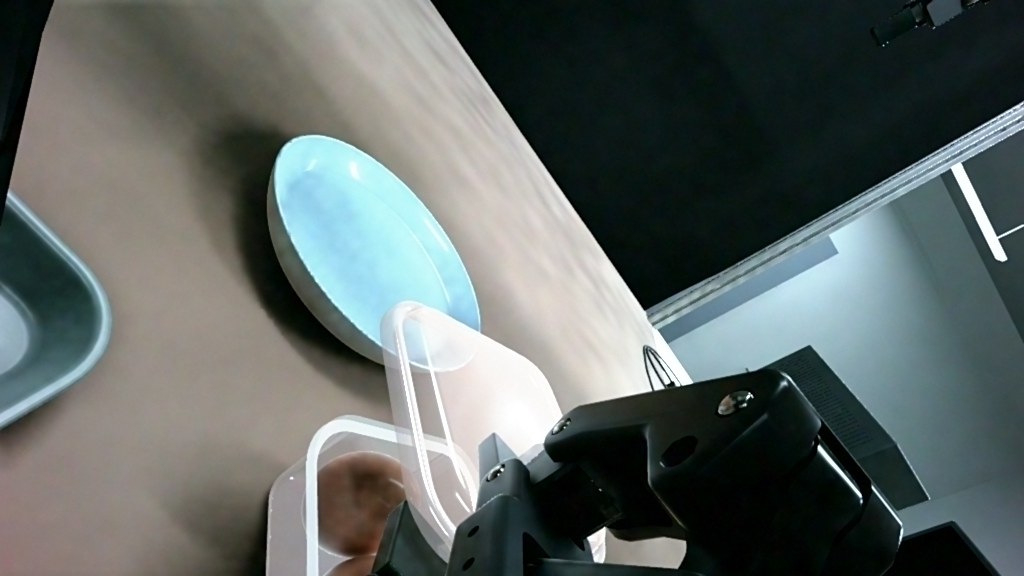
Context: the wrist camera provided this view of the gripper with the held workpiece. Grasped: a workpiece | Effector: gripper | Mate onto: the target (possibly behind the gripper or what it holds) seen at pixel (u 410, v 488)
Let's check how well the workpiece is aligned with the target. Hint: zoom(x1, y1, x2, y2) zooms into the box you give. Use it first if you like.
zoom(280, 126, 730, 576)
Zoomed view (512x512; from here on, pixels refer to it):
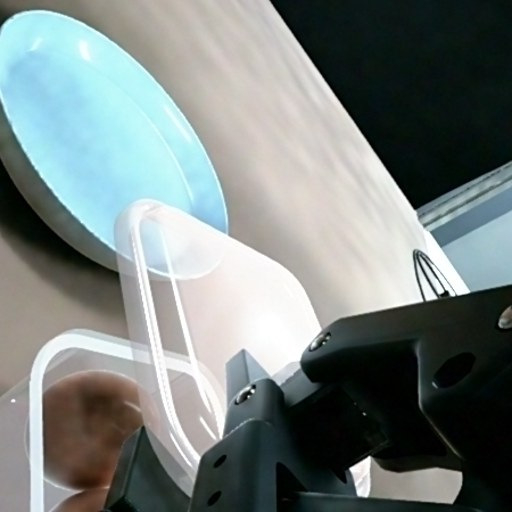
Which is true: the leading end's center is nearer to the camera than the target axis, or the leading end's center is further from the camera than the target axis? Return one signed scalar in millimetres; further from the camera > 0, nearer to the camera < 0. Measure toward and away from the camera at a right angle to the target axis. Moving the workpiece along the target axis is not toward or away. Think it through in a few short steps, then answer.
Leading end at [242, 353], target at [148, 412]
Gap along the axis ≈ 39.8 mm
Pushed straight on, it lands at [155, 399]
Its miss has a component of 12.3 px further from the camera
Scale that way ≈ 1.85 px/mm
Offset = 12.3 / 1.85 = 6.6 mm
Answer: +6.6
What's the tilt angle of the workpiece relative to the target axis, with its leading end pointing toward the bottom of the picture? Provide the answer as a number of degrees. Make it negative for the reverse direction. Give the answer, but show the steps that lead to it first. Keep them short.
Leading end at [242, 353]
10 mm back along its center line: [264, 338]
If it were straight, that would be at [266, 340]
The difference has a component of 3.0 px toward the top of the picture
At about 3.1 px/mm, that's 3.0 / 3.1 = 1.0 mm
Its back end leans asin(1.0 / 10) = 6° that way, so its leading end points toward the bottom of the picture
Answer: +6
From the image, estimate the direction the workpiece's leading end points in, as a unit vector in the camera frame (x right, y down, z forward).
[-0.75, 0.59, 0.29]
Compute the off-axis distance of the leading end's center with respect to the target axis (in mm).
7.2
